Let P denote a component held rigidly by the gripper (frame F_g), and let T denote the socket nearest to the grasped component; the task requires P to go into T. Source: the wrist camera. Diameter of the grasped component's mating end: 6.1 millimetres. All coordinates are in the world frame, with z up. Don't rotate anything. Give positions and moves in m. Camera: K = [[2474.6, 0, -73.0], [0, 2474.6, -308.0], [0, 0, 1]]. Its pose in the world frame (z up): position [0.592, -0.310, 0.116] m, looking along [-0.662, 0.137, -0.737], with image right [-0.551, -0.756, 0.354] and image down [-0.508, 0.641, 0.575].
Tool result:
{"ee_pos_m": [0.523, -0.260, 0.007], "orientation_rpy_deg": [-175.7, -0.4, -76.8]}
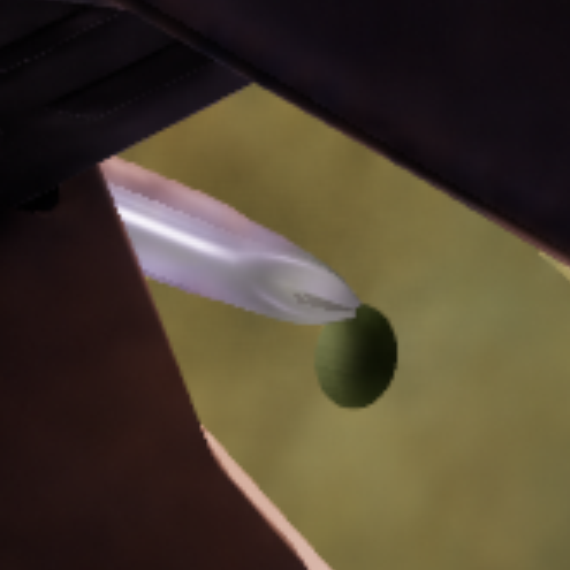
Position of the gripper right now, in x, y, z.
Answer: [0.523, -0.260, 0.007]
